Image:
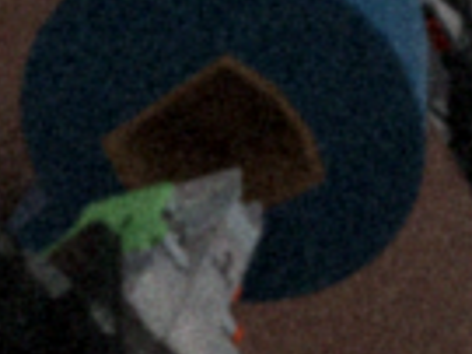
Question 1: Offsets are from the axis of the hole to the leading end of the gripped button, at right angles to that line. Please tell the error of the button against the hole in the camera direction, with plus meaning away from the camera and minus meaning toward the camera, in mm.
+6.5 mm
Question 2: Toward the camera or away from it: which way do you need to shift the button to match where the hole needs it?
Toward
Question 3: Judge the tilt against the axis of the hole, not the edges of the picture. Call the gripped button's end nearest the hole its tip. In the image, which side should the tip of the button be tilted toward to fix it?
Left
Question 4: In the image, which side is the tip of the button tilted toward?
Right
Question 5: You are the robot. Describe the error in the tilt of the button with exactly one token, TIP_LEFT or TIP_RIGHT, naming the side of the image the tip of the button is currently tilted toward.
TIP_RIGHT
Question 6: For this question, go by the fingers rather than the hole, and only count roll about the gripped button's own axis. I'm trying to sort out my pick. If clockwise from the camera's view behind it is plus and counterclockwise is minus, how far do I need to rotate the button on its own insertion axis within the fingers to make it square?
-7°
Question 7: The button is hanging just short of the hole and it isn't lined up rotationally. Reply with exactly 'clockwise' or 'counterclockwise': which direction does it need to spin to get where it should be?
counterclockwise
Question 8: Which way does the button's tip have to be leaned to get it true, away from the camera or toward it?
Away
